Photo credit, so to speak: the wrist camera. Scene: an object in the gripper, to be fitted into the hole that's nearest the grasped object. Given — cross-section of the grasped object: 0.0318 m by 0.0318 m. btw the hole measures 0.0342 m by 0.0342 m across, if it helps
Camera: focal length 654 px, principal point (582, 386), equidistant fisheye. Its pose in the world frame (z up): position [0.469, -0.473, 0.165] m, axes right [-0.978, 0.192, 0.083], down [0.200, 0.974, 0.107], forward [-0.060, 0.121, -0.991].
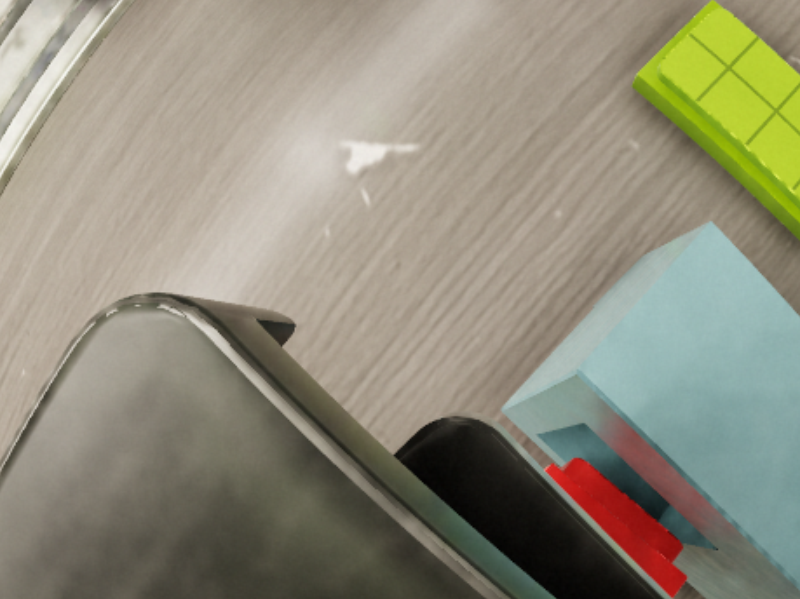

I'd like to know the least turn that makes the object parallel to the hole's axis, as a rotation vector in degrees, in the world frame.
[-1, 2, 0]

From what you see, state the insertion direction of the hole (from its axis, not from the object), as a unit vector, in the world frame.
[-0.78, -0.54, -0.32]

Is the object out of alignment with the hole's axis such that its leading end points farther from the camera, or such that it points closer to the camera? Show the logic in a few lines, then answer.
If it were straight, the object would be seen about 79° from end-on
It's seen about 77° from end-on
Its rear end leans 79 - 77 = 2° closer to the camera, so its leading end points farther from the camera
So: Farther

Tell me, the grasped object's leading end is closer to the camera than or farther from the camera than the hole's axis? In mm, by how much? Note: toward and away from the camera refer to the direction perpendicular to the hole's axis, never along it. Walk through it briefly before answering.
Leading end at (616, 506), hole at (619, 488)
Gap along the axis ≈ 2.9 mm
Pushed straight in, it lands at (625, 495)
Its miss has a component of 2.4 px farther from the camera
Scale that way ≈ 1.11 px/mm
Offset = 2.4 / 1.11 = 2.2 mm
So: 2.2 mm farther

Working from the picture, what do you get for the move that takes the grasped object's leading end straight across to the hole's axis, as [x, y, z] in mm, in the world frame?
[0.9, -2.2, 1.4]

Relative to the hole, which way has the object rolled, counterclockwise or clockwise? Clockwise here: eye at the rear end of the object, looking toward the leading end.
Counterclockwise

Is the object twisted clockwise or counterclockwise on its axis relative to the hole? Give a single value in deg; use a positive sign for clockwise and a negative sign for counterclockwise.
-9

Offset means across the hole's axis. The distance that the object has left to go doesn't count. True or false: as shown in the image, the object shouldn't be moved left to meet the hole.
False

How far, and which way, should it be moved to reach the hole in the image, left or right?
1.8 mm left

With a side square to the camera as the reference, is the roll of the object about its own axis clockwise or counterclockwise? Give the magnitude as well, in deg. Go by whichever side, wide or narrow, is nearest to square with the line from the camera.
9° clockwise
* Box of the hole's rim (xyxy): [535, 422, 719, 550]
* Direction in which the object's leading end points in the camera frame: [0.62, -0.71, 0.33]
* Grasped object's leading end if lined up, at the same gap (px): (610, 499)
